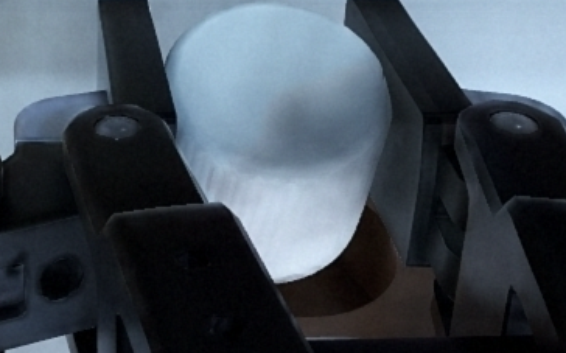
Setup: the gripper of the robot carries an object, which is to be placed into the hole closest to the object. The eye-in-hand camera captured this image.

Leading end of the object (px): [251, 186]
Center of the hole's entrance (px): [285, 238]
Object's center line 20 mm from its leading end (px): [268, 95]
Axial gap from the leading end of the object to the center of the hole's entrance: 8 mm
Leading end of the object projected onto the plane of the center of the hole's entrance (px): [246, 234]
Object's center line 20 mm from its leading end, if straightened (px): [262, 64]
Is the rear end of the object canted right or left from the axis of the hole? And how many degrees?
Right, 3 degrees
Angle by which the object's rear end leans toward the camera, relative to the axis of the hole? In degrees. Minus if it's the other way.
+18
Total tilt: 18 degrees
